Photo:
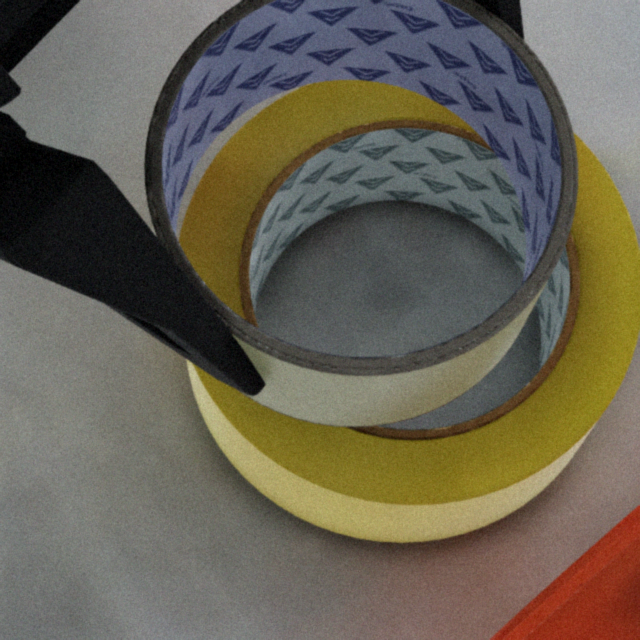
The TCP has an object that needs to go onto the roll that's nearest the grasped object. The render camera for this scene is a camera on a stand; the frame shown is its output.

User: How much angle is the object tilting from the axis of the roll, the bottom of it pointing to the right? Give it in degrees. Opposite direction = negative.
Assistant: -1

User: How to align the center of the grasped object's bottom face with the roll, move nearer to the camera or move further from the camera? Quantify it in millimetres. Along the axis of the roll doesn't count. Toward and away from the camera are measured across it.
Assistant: further, 7.1 mm

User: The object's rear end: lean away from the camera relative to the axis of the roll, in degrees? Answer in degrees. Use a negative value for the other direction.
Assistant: -2

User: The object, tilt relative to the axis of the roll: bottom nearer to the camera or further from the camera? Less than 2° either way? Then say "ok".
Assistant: further

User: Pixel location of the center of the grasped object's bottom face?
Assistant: (351, 241)

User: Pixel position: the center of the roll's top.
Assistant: (409, 273)

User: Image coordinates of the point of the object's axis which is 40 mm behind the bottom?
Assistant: (360, 174)

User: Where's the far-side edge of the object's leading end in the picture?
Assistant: (380, 68)

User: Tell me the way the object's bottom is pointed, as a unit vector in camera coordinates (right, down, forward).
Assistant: [-0.03, 0.28, 0.96]

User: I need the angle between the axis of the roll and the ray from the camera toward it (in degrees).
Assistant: 21°

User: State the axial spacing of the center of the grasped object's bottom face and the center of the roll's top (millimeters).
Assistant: 32.5 mm

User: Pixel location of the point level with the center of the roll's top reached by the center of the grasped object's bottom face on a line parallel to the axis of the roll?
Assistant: (345, 291)
